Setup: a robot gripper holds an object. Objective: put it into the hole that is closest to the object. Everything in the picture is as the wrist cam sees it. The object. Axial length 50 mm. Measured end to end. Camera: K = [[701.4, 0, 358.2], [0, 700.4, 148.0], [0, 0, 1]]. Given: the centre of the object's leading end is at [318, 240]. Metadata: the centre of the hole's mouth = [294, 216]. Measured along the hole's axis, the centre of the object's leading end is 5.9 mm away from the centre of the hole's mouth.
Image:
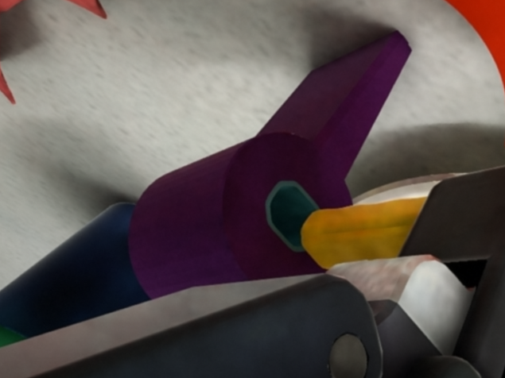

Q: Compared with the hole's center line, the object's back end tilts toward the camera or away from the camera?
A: Toward
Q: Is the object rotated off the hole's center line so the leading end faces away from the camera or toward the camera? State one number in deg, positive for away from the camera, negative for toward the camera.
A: 3.2
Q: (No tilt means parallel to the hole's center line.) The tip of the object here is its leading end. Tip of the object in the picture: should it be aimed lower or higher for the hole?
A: lower
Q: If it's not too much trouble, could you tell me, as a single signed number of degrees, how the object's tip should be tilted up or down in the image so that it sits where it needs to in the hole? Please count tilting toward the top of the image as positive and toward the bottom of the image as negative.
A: -4.9°
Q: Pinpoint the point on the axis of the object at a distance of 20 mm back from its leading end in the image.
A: [385, 233]
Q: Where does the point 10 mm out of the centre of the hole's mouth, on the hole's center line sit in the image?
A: [325, 207]
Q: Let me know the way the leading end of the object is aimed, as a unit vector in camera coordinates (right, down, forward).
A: [-0.69, 0.16, 0.71]
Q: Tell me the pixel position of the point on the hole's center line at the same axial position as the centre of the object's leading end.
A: [312, 211]
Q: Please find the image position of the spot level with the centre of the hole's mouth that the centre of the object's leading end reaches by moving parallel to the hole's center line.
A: [300, 244]
